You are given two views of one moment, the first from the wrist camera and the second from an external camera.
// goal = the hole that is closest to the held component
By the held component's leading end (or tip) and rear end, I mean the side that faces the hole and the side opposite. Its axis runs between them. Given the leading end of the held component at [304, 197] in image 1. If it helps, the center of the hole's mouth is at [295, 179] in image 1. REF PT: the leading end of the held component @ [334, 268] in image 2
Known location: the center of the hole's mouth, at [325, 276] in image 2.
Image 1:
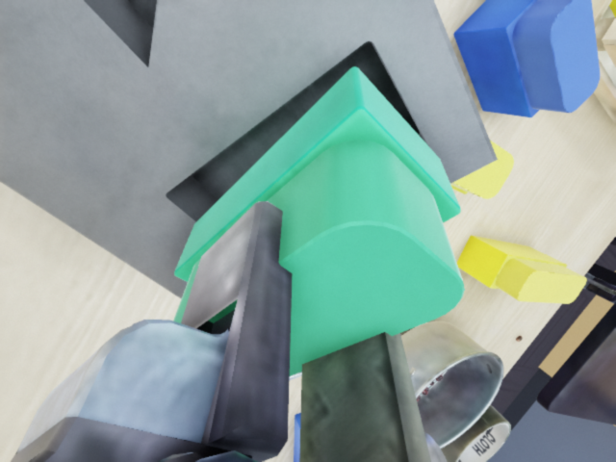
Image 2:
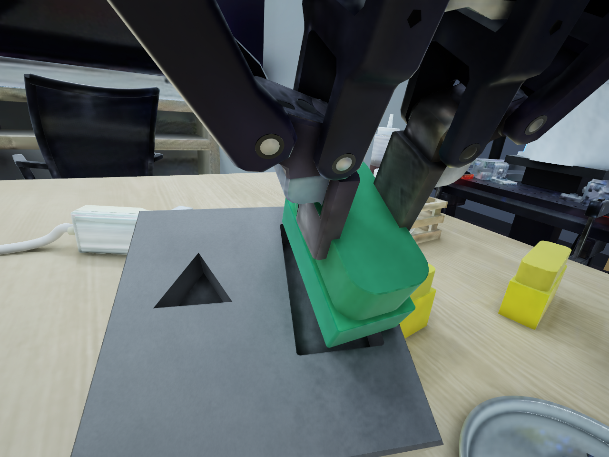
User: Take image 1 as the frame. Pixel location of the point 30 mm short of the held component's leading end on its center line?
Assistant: [295, 290]
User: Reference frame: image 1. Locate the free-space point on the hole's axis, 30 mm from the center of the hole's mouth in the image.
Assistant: [290, 256]
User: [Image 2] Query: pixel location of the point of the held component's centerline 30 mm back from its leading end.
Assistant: [352, 227]
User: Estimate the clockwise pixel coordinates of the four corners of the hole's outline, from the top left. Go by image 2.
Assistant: [279, 223], [345, 221], [385, 345], [296, 355]
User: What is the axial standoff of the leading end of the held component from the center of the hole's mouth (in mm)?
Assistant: 5.2 mm
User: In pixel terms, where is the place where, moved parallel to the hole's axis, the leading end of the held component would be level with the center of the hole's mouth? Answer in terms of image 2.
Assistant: [332, 274]
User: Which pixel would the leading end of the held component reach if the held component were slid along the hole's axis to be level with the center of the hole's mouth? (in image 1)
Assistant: [304, 186]
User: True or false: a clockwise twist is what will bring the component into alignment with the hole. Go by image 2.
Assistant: True
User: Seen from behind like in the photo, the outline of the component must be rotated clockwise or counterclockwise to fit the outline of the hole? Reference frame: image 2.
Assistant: clockwise
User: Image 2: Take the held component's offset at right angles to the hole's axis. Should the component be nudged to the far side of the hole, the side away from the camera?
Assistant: No
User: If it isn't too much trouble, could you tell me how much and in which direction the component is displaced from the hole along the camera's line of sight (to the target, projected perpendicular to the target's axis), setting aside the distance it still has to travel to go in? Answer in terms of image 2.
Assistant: 2.0 mm away from the camera
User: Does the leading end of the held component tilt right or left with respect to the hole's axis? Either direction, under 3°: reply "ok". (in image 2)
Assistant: Left
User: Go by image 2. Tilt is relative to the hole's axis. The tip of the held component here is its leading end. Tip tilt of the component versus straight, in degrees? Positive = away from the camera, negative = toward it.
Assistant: +3°
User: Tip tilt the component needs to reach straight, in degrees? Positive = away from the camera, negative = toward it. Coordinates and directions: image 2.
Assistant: -3°
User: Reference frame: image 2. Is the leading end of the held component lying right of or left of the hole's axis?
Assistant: Right
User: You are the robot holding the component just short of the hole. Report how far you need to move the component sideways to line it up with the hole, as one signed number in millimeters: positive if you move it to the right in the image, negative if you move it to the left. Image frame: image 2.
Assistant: -2.8 mm
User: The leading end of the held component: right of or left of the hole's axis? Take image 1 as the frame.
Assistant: Right
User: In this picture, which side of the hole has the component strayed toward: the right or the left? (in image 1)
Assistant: It has strayed toward the right.
